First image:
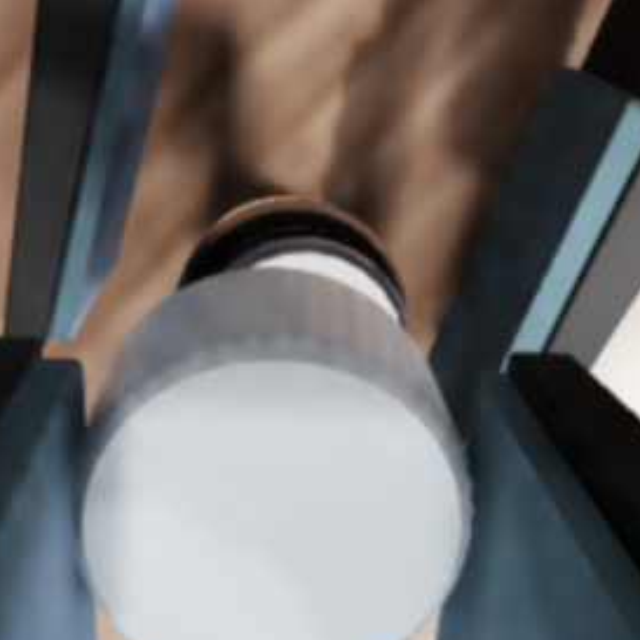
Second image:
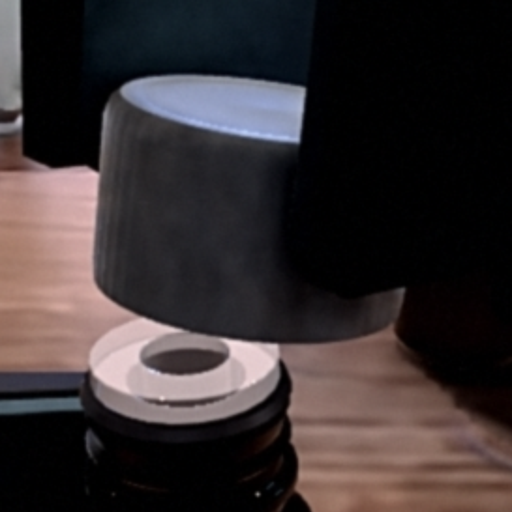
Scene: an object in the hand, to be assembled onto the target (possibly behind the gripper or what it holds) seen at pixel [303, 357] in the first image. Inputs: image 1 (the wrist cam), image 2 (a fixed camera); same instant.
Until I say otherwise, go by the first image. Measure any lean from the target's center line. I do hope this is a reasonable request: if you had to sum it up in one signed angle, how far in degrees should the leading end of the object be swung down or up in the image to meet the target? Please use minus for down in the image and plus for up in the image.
-10°
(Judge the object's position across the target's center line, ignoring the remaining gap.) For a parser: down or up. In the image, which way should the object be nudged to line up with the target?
up
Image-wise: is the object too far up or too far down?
Too far down
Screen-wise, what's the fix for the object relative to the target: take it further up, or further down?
Take it further up on the screen.
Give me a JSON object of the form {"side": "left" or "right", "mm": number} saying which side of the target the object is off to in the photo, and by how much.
{"side": "left", "mm": 3.2}
